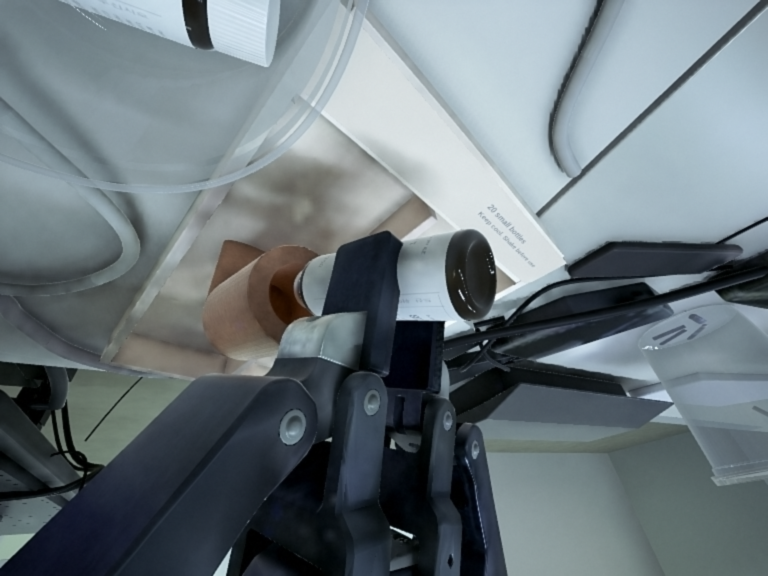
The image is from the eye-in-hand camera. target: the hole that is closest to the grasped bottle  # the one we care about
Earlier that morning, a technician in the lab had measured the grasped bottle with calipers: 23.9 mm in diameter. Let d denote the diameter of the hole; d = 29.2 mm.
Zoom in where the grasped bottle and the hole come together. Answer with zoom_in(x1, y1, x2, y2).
zoom_in(240, 100, 570, 430)
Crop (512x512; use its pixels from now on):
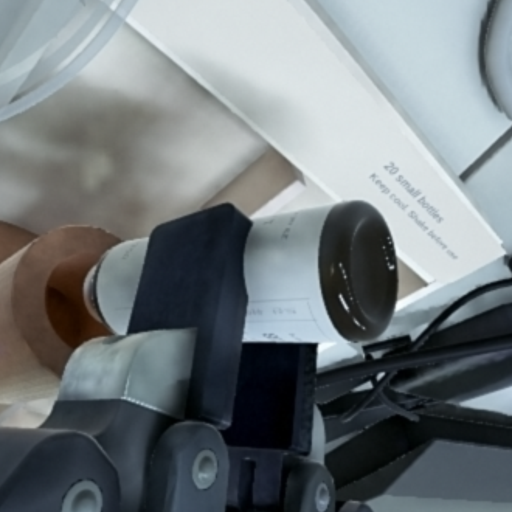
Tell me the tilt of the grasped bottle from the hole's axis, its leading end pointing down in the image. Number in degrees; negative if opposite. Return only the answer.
-11
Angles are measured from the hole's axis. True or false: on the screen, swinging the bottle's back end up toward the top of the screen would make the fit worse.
False
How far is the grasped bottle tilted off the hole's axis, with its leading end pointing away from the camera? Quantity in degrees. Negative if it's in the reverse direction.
-1
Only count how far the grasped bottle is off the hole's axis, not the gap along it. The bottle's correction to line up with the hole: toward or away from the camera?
Away
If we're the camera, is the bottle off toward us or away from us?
toward us
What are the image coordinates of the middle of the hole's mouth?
[95, 303]
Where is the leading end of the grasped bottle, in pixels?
[110, 292]
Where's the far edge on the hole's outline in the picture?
[134, 286]
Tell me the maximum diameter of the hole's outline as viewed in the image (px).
106
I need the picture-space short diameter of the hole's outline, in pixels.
91
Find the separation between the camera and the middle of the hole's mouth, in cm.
14.3 cm
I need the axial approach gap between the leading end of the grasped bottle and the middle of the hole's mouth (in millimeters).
13
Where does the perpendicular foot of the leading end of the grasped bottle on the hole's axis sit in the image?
[121, 292]
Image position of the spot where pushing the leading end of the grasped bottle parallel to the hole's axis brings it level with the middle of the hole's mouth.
[84, 303]
